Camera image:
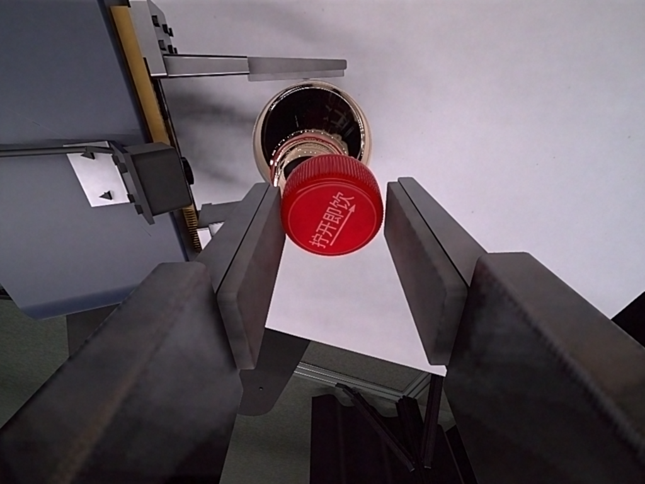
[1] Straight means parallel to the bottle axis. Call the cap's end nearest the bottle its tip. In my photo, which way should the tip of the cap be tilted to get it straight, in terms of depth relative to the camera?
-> Away from the camera
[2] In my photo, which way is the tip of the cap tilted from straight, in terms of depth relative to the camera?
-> Toward the camera
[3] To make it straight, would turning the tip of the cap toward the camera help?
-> No
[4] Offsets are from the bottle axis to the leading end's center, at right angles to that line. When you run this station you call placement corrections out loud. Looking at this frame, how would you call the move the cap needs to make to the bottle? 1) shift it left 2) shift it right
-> 1
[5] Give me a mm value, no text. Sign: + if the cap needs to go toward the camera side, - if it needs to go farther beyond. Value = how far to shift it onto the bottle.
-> -0.8
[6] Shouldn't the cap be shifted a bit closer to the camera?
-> No
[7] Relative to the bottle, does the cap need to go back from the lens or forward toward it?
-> Back from the lens, 0.8 mm.
